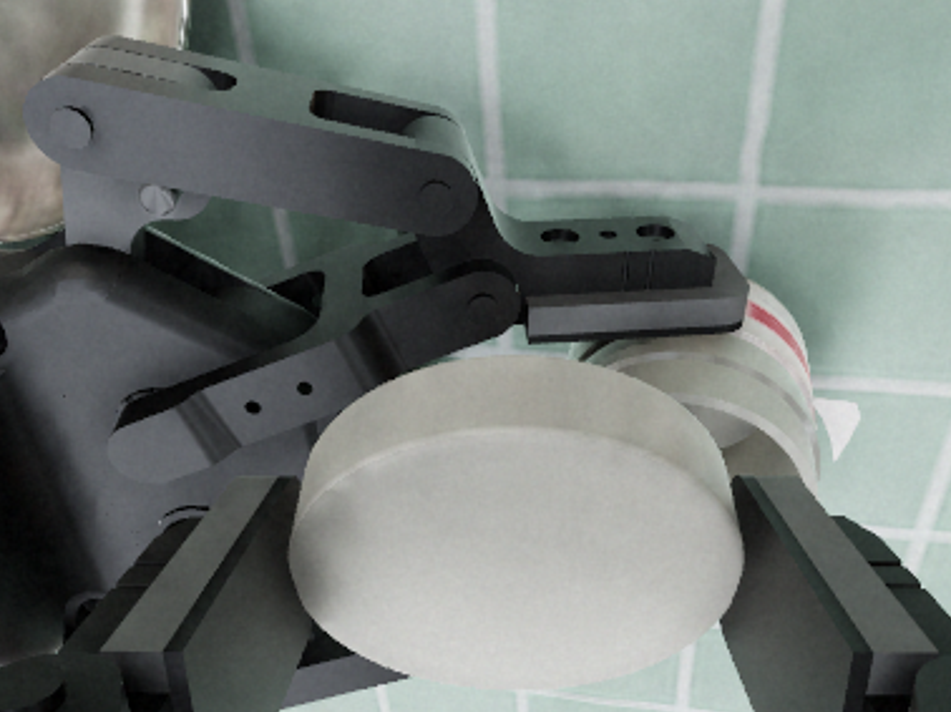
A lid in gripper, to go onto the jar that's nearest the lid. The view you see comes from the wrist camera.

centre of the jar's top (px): (673, 507)
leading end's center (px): (514, 512)
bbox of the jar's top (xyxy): [539, 391, 820, 603]
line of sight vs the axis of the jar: 40.8°
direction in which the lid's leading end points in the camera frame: [0.01, -0.73, 0.69]
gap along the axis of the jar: 31 mm
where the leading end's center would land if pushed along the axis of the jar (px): (554, 383)
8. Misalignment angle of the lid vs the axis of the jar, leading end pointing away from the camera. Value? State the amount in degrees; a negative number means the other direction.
-9.1
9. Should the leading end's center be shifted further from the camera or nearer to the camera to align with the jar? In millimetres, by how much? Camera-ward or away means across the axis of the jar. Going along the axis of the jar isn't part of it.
21 mm further
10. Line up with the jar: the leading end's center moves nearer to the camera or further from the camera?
further
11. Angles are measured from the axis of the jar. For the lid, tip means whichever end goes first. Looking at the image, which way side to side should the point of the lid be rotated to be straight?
Right
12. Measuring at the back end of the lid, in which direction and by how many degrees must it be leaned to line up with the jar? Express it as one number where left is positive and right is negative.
+12.2°
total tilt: 15.2°
